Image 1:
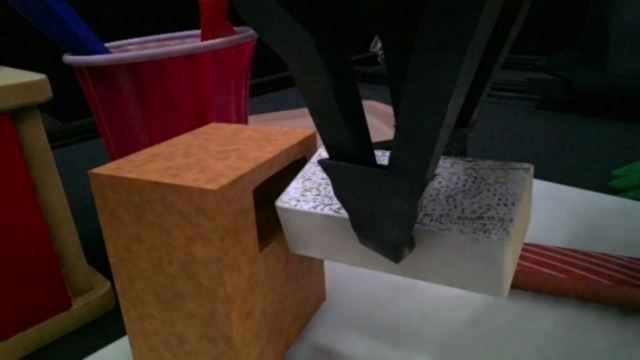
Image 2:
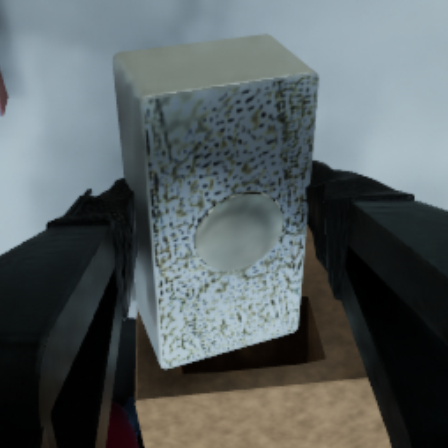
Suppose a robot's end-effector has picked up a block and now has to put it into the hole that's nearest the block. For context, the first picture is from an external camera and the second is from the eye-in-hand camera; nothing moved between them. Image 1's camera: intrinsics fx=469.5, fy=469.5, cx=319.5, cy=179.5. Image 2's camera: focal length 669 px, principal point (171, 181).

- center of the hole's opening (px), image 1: (284, 199)
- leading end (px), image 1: (305, 196)
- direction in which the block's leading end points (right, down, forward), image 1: [-0.87, -0.11, 0.47]
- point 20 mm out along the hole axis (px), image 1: (336, 207)
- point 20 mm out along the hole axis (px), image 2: (241, 275)
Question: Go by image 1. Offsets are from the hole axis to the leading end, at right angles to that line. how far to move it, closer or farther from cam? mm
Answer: closer, 6.9 mm
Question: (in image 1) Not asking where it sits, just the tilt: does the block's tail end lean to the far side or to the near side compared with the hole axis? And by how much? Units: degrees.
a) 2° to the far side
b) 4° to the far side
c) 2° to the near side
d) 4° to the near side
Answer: d
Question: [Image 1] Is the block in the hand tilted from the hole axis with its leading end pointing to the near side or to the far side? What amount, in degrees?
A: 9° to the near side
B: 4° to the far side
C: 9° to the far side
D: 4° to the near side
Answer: B
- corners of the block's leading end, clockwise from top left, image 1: (321, 144), (332, 190), (288, 252), (272, 204)
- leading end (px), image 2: (215, 321)
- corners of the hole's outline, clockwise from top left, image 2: (172, 309), (307, 295), (327, 361), (175, 376)
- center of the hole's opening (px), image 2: (245, 334)
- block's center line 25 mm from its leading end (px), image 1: (370, 206)
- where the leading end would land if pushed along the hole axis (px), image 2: (217, 333)
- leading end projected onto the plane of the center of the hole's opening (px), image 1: (294, 195)
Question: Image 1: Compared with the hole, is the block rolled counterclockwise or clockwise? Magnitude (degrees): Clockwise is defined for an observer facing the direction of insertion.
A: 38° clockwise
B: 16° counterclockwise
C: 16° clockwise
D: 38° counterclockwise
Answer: B
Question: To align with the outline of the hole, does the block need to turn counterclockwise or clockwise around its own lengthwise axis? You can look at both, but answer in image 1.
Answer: clockwise
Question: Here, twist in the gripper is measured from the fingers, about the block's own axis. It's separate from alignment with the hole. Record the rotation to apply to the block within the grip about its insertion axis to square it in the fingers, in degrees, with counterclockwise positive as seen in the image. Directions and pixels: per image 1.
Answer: -17°
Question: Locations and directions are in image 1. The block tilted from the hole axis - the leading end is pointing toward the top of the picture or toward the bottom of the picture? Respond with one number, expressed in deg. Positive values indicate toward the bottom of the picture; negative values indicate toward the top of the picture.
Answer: -1
